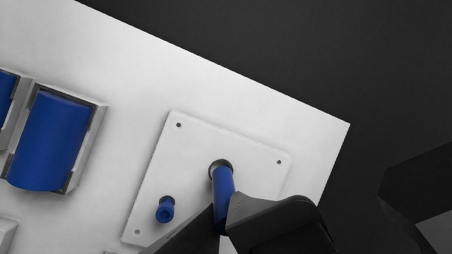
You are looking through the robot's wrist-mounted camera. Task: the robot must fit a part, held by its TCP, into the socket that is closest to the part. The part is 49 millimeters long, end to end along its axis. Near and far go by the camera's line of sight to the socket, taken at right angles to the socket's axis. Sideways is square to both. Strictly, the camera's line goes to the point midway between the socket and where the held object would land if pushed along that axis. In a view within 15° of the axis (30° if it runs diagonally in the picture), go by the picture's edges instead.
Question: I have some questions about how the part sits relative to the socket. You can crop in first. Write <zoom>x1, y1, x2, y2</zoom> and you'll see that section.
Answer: <zoom>170, 140, 270, 240</zoom>
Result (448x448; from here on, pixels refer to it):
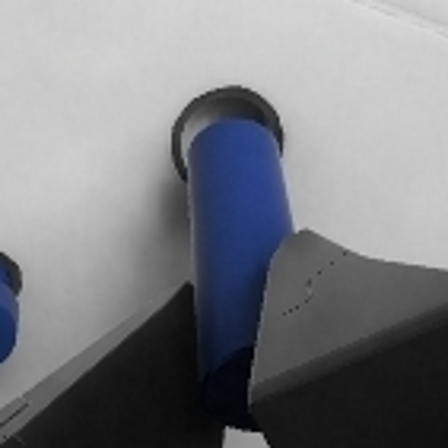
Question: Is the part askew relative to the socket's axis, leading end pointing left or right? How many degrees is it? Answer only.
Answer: right, 12.6°
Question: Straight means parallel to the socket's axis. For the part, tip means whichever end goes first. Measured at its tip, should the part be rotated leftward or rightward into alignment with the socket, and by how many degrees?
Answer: Leftward, 12.6°
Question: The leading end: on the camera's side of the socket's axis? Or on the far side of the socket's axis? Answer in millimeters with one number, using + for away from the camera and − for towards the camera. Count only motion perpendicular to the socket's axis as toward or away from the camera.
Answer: 0
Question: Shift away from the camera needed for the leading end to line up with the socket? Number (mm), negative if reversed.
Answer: 0
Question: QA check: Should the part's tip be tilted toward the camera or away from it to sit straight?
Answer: The tip should be tilted 15.9° away from the camera.
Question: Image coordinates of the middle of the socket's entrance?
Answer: (227, 142)
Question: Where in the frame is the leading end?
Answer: (232, 154)
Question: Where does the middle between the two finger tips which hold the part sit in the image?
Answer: (259, 275)
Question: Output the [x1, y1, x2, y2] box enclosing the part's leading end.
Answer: [186, 117, 278, 191]
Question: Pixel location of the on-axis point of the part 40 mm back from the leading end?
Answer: (255, 336)
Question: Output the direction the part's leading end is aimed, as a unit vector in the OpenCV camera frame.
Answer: [-0.10, -0.42, 0.90]
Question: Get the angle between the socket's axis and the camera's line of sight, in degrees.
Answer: 19.4°
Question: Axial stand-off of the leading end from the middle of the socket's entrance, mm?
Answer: 8 mm
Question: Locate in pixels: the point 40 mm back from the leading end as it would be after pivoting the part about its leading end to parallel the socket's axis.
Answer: (281, 247)
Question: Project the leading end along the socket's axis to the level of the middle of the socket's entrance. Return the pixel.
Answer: (225, 141)
